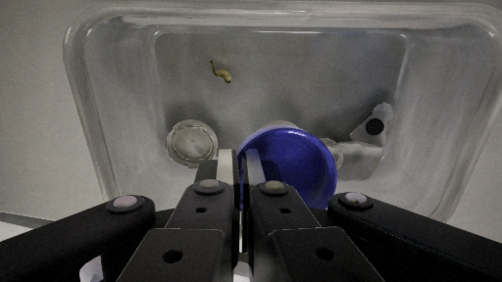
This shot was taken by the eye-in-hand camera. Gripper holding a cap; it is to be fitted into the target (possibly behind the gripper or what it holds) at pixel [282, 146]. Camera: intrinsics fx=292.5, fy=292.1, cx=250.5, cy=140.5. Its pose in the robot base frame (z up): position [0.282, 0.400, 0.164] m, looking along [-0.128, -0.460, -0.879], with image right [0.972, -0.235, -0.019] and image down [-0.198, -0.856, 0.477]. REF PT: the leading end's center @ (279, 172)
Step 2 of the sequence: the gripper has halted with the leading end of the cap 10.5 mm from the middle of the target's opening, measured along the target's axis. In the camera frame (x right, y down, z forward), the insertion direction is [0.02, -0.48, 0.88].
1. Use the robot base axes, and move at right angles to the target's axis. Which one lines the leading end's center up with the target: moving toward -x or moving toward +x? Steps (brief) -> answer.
Move to the right ≈ 2.9 mm, along [1.00, -0.07, 0.00]
Move away from the viewer ≈ -5.7 mm, along [-0.07, -1.00, 0.00]
x: 2.9 × 1.0 + -5.7 × -0.07 = 3.3 mm
=> +x

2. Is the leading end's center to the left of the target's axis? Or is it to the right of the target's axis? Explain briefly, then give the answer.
Leading end at (279, 172), target at (282, 146)
Gap along the axis ≈ 10.5 mm
Pushed straight in, it lands at (277, 158)
Its miss has a component of 6.6 px to the left
Scale that way ≈ 2.29 px/mm
Offset = 6.6 / 2.29 = 2.9 mm
=> left

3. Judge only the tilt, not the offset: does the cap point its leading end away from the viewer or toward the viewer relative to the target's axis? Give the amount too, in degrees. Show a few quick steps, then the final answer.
Leading end at (279, 172)
10 mm back along its center line: (283, 180)
If it were straight, that would be at (281, 187)
The difference has a component of 5.9 px toward the viewer
At about 2.12 px/mm, that's 5.9 / 2.12 = 2.8 mm
Its rear end leans asin(2.8 / 10) = 16° that way, so its leading end points away from the viewer
=> 16° away

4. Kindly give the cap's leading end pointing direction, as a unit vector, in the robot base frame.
[-0.15, -0.27, -0.95]

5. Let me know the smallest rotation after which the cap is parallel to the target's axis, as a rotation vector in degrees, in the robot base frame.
[16, -9, 0]

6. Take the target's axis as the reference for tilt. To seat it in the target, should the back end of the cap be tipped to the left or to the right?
left

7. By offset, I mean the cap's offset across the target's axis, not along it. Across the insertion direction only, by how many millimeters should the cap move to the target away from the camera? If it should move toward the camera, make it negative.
-5.7 mm

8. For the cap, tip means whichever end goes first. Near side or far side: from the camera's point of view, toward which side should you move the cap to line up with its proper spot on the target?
Near side

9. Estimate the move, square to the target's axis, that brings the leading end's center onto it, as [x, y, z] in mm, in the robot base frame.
[3.3, 5.4, 0.0]
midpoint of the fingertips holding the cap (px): (237, 172)
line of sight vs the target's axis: 30°
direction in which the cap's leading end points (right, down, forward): [-0.07, -0.19, 0.98]
